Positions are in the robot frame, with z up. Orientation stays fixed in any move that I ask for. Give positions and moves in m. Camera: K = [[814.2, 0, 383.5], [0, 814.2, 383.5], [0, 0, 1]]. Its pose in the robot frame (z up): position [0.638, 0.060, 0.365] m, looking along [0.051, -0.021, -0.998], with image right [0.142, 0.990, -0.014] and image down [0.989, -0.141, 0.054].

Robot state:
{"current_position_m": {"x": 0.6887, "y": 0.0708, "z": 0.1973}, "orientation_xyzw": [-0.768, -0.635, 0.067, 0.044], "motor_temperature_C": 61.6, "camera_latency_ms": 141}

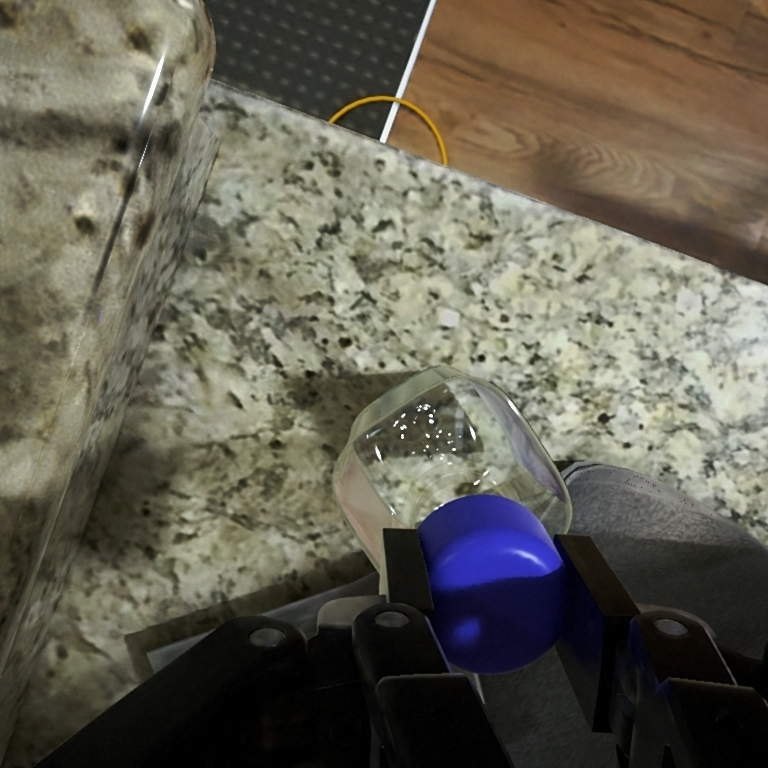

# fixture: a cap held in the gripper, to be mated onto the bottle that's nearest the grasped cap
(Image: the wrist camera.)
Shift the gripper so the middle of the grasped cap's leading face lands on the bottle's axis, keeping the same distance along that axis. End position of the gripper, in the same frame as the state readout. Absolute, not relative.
{"x": 0.6883, "y": 0.0704, "z": 0.1973}
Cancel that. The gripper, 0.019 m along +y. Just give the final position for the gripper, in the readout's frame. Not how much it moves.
{"x": 0.6887, "y": 0.0898, "z": 0.1973}
